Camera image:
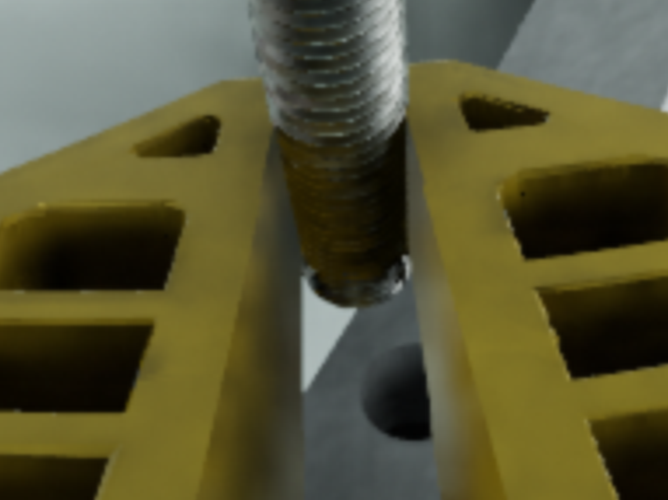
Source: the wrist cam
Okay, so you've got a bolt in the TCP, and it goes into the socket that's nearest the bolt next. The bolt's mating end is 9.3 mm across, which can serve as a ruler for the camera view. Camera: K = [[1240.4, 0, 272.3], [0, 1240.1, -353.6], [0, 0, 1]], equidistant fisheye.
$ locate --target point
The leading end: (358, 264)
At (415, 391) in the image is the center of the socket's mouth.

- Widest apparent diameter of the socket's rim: 113 px
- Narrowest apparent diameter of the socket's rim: 97 px
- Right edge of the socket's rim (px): (472, 387)
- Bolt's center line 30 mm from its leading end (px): (336, 85)
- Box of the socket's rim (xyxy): [359, 343, 471, 440]
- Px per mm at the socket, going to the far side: 9.4
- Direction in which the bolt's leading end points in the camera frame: [0.10, 0.79, 0.61]
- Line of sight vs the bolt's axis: 24°
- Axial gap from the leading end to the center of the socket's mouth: 15.9 mm
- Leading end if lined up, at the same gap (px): (415, 315)
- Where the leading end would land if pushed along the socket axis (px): (364, 345)
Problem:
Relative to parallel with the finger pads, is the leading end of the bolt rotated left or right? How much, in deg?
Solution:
0°
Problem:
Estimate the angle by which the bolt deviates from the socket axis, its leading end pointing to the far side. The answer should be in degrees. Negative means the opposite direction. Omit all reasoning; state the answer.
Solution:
7
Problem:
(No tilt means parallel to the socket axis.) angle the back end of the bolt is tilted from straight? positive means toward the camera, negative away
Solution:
+7°
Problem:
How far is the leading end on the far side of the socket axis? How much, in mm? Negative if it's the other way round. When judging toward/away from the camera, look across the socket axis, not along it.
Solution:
5.3
